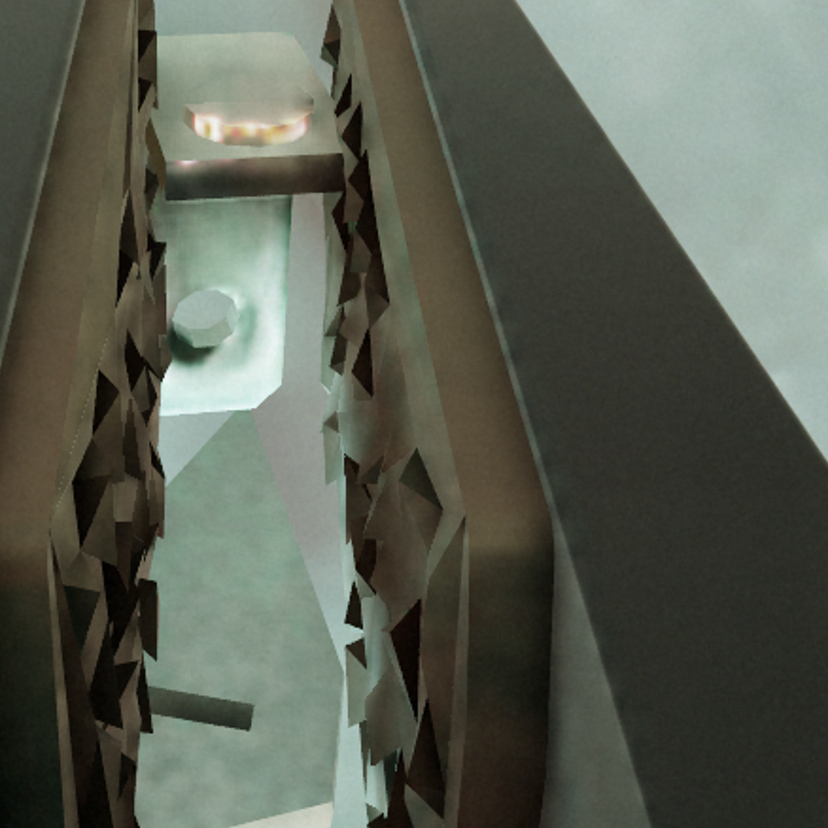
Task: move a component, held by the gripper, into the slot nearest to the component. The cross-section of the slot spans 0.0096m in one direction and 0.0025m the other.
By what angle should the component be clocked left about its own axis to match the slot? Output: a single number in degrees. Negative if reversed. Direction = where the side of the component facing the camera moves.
18

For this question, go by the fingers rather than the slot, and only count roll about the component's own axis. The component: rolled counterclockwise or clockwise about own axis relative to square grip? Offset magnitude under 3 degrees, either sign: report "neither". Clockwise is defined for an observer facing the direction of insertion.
Counterclockwise

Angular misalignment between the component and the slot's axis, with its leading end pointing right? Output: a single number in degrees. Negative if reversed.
5

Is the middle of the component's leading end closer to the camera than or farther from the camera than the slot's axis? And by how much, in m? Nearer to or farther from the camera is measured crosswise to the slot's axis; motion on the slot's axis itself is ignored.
0.0033 m closer

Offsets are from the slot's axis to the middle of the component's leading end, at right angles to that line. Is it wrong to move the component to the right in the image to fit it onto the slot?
No

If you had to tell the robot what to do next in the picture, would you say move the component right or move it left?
I'd say move it right.

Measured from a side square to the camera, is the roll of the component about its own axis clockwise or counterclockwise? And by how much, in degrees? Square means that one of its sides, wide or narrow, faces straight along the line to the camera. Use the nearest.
11 degrees counterclockwise

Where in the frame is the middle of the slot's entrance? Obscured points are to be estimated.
(181,705)

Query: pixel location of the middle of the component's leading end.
(200,403)

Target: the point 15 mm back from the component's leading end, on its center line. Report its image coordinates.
(207,166)

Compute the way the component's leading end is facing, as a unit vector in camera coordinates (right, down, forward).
[-0.04, 0.88, 0.48]

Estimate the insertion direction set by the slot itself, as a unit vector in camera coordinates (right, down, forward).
[-0.12, 0.88, 0.46]

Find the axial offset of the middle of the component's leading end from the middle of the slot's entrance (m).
0.0259

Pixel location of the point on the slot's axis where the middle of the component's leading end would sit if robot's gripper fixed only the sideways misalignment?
(227,376)

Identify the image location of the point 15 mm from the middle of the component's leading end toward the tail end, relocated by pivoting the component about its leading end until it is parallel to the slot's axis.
(231,166)

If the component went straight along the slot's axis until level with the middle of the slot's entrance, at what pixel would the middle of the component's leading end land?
(155,737)
